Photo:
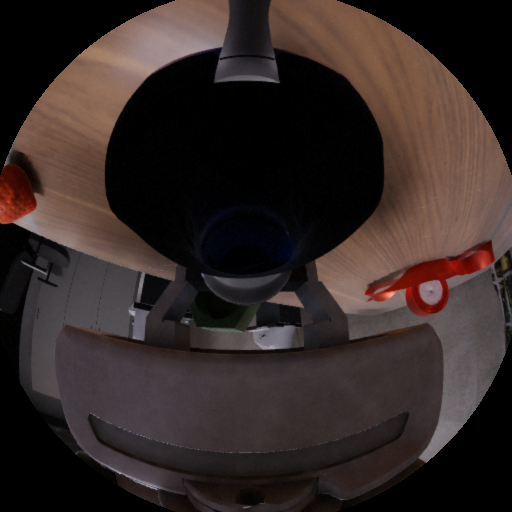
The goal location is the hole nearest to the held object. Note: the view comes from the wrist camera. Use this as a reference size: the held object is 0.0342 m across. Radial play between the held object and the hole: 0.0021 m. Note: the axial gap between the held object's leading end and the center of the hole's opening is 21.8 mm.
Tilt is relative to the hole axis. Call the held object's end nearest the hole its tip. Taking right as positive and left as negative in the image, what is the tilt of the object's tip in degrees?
-10°

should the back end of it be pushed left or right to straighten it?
left

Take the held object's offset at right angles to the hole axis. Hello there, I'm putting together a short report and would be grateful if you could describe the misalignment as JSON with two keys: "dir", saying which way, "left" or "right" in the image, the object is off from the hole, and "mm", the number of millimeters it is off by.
{"dir": "right", "mm": 27}

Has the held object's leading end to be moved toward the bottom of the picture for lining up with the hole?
yes

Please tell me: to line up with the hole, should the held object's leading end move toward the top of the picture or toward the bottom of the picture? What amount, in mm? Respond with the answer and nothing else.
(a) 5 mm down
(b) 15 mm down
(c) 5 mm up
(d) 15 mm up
a

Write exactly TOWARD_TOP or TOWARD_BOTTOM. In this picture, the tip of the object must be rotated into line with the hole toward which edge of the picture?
TOWARD_BOTTOM

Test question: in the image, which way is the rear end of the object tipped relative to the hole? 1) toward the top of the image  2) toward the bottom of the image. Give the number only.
2
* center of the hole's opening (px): (217, 294)
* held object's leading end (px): (246, 277)
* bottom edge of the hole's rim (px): (215, 319)
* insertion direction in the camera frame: [0.12, 0.46, 0.88]
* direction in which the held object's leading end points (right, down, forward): [-0.05, 0.24, 0.97]
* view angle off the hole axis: 25°
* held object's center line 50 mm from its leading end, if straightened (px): (225, 233)
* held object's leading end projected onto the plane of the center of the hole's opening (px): (251, 287)
